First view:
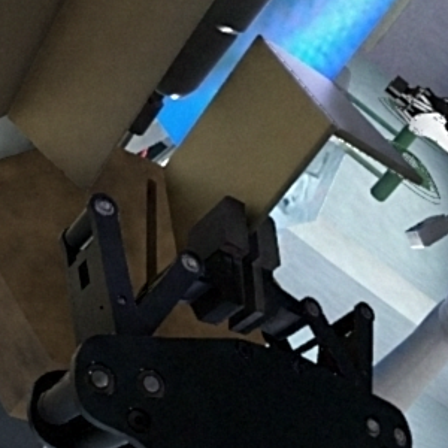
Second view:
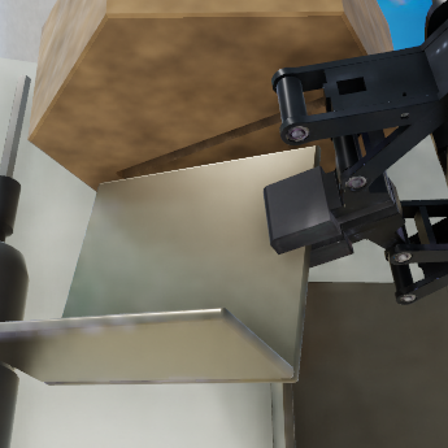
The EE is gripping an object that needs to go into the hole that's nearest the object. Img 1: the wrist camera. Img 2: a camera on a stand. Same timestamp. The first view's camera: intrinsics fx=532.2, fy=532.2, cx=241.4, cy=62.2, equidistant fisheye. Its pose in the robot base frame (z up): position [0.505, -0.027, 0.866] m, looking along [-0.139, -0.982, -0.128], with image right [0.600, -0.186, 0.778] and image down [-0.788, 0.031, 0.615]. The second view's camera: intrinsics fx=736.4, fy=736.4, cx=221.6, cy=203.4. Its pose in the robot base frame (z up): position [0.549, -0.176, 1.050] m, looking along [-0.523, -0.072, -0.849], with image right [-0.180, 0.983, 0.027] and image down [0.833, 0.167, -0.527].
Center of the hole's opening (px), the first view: (151, 253)
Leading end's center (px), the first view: (173, 226)
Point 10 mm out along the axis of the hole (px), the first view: (164, 236)
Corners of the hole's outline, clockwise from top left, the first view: (147, 177), (156, 181), (159, 351), (146, 347)
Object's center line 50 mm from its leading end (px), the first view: (255, 118)
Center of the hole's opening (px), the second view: (221, 138)
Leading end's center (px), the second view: (201, 166)
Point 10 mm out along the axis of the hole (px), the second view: (222, 163)
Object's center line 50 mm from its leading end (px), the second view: (172, 314)
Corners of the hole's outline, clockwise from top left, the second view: (114, 172), (337, 91), (342, 99), (121, 178)
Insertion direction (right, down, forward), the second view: [-0.04, -0.85, 0.53]
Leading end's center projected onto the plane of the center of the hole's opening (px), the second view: (201, 138)
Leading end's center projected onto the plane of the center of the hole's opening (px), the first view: (159, 244)
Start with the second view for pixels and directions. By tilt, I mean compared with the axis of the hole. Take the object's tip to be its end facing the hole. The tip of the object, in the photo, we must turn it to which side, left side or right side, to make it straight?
left
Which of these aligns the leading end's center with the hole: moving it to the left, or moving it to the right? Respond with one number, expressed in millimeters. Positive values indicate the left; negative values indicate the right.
-6.6
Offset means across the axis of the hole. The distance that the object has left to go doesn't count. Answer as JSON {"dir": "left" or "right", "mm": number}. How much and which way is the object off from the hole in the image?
{"dir": "left", "mm": 6.6}
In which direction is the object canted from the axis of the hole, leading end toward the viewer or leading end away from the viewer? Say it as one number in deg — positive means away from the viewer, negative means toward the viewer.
-1
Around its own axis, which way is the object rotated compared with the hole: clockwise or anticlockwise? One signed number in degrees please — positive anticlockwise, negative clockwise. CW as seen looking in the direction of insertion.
-1
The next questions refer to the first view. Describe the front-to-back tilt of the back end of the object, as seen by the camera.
Leaning away from the camera
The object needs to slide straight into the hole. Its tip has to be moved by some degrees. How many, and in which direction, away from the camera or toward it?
11 degrees, away from the camera.
